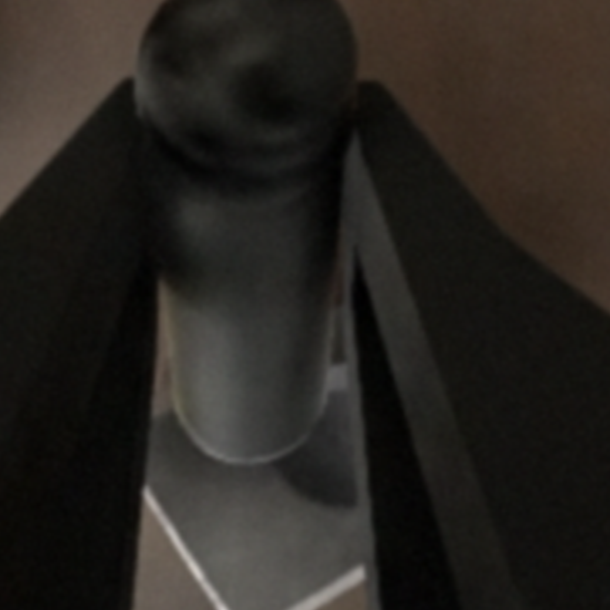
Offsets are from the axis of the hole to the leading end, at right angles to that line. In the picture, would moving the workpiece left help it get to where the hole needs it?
No

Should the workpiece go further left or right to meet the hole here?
right

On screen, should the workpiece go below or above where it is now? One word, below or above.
below

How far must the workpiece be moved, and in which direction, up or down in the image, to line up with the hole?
1.8 mm down

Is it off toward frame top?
Yes

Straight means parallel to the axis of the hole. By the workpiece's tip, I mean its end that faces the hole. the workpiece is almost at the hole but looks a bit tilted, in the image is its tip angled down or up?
its tip is angled down.

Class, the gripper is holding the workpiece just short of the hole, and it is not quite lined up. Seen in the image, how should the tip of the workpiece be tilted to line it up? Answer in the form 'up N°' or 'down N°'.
up 15°
